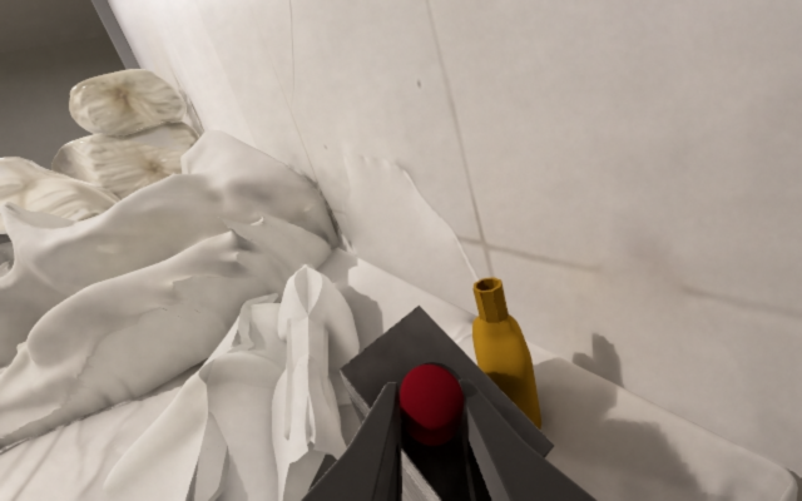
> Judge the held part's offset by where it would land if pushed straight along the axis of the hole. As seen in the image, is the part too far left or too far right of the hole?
Too far left

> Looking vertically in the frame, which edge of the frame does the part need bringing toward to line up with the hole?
The top edge

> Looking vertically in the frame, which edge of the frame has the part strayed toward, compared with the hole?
The bottom edge

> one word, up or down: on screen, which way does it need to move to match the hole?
up

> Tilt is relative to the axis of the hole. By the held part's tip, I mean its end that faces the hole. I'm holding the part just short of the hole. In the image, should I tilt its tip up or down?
Down

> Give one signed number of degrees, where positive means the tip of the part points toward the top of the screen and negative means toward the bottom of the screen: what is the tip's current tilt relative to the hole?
2
